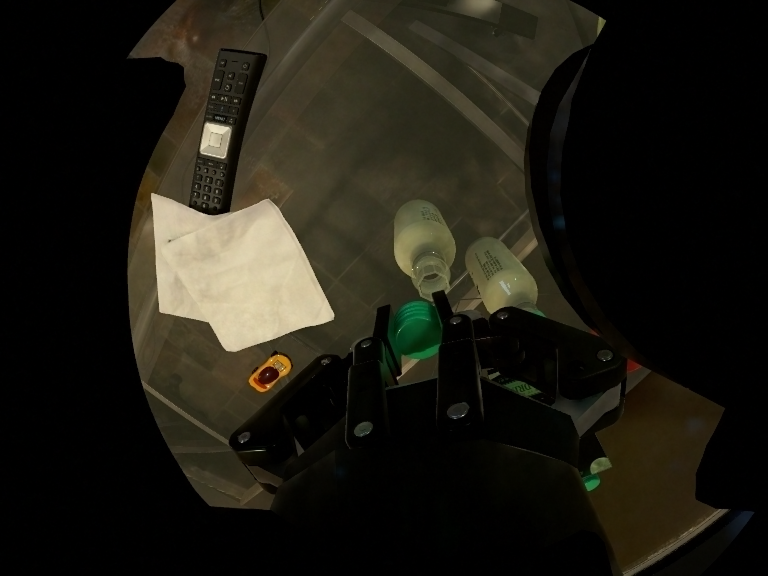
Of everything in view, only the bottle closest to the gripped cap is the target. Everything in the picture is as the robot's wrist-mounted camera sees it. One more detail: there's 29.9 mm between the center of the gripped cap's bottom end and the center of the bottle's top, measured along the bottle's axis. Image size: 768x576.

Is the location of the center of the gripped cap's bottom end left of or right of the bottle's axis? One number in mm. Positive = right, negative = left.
-12.0
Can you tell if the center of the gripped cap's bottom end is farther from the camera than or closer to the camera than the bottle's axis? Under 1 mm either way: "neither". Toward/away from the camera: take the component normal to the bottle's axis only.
Farther
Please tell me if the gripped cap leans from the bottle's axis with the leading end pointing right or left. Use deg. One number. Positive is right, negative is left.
-0.1
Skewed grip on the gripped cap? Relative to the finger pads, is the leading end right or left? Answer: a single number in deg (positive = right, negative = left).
0.3
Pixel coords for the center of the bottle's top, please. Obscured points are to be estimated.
(433, 286)
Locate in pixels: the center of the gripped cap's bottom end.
(417, 321)
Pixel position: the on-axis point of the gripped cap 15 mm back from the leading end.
(419, 337)
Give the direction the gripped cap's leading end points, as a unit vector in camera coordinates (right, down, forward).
[0.03, -0.43, 0.90]
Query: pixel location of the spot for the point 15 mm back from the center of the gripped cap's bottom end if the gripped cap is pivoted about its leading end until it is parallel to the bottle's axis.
(419, 337)
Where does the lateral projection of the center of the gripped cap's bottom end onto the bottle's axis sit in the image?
(438, 310)
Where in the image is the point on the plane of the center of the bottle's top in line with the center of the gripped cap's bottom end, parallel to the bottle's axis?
(415, 296)
